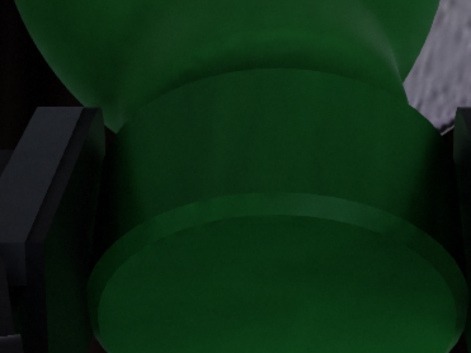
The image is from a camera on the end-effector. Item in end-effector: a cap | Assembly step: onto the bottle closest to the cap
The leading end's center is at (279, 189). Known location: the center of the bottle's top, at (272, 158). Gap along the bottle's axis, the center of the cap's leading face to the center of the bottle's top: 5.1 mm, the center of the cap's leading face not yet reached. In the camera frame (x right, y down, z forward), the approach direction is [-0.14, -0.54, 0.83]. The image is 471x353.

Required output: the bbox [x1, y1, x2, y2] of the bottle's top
[127, 41, 411, 262]
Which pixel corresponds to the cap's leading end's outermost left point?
(104, 202)
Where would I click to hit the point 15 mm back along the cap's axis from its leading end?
(277, 303)
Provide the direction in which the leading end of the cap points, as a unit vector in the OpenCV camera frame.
[0.00, -0.68, 0.74]
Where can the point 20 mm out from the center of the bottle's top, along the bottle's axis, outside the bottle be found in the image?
(295, 285)
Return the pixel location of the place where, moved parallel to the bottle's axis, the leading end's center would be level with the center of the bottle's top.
(273, 160)
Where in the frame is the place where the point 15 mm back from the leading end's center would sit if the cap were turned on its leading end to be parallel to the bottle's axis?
(297, 287)
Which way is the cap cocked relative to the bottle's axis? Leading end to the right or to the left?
right
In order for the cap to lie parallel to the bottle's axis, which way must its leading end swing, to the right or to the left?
left
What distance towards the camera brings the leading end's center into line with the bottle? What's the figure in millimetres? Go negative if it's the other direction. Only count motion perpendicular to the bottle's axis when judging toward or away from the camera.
0
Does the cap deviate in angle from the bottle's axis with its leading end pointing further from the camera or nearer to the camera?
nearer
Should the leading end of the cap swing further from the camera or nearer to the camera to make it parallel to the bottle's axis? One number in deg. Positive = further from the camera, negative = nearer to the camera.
8
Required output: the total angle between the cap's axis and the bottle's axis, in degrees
12°
